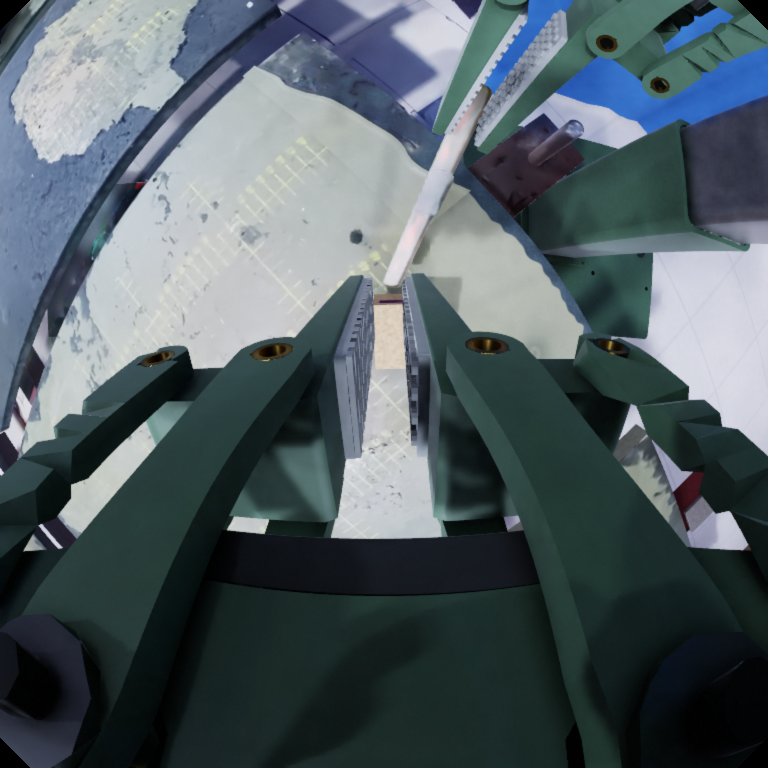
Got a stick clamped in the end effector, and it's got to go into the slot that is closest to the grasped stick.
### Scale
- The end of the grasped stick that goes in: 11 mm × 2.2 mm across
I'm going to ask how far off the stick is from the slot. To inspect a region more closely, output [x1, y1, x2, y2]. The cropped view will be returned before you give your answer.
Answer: [330, 220, 430, 320]
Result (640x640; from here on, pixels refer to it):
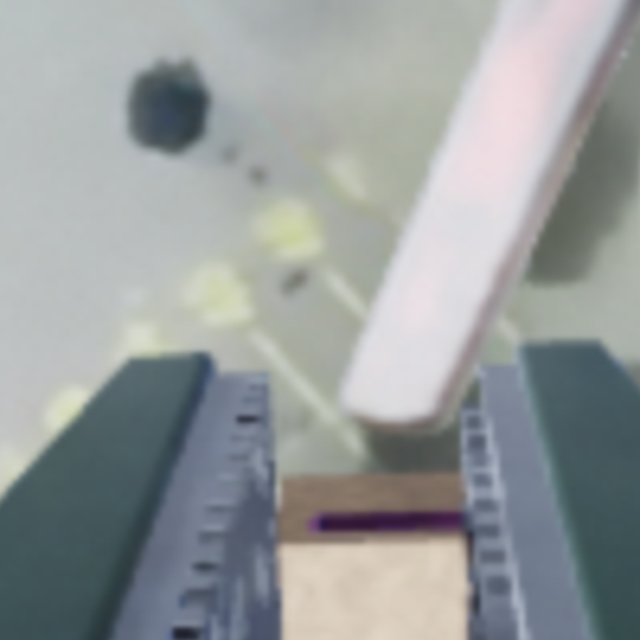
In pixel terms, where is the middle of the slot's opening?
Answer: [392, 521]
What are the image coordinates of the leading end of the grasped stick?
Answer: [386, 428]
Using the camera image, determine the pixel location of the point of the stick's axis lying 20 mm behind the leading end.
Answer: [457, 265]
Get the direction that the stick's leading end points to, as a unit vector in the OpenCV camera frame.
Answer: [-0.30, 0.53, 0.80]
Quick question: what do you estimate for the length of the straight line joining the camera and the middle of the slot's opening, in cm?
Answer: 21.8 cm
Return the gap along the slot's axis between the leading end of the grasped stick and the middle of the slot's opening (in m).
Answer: 0.0092
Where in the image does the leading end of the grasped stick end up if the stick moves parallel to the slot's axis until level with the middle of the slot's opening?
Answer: [389, 521]
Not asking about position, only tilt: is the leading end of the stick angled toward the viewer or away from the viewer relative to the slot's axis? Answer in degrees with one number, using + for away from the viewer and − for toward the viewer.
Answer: 26
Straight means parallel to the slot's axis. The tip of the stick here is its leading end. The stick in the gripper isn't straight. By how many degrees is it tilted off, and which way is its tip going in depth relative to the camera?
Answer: 26°, tip away from the camera
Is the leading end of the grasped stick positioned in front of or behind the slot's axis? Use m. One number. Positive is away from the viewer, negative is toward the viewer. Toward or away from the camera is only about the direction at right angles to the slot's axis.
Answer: -0.0001
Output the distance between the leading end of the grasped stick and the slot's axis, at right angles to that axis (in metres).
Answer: 0.0003
